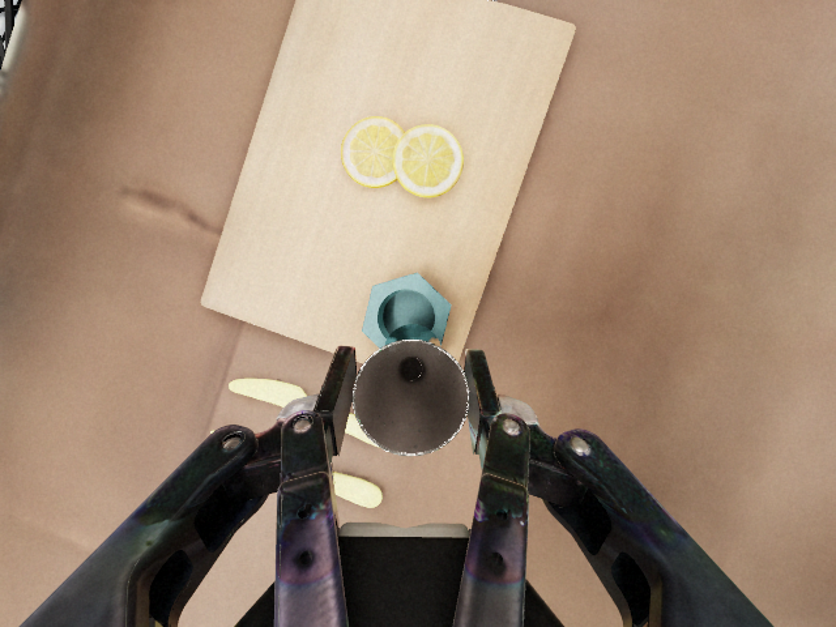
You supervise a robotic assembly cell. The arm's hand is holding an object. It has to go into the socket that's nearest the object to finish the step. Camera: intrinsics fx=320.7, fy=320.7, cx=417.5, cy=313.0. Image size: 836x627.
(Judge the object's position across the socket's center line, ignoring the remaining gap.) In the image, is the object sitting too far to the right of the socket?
Yes
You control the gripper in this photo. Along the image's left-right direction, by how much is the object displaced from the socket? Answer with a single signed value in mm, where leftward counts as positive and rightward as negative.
-5.5 mm
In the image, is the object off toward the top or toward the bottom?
Bottom
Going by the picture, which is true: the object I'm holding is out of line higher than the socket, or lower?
lower
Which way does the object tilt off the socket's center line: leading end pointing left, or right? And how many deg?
4° left
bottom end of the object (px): (412, 353)
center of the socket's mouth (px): (406, 318)
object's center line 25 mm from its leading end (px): (412, 358)
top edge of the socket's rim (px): (406, 289)
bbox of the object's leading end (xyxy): [383, 324, 441, 382]
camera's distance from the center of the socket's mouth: 25.0 cm
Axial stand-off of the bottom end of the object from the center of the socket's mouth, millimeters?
Unclear from nearly end-on: about 0 to 25 mm. A look from the side would settle it.
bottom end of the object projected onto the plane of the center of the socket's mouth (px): (413, 352)
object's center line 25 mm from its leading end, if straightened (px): (409, 358)
